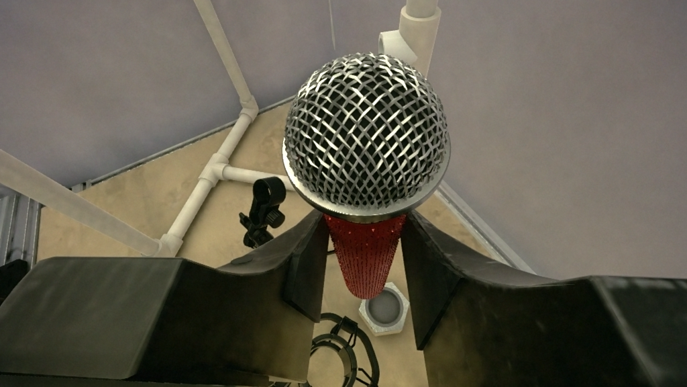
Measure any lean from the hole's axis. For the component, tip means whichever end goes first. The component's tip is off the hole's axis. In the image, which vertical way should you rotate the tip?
Down

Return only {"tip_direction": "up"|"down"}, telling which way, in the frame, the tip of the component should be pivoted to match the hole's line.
{"tip_direction": "down"}

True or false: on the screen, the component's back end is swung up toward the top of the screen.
False

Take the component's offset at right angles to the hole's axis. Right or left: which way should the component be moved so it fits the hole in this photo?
right

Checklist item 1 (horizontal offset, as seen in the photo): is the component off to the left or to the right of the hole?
Left
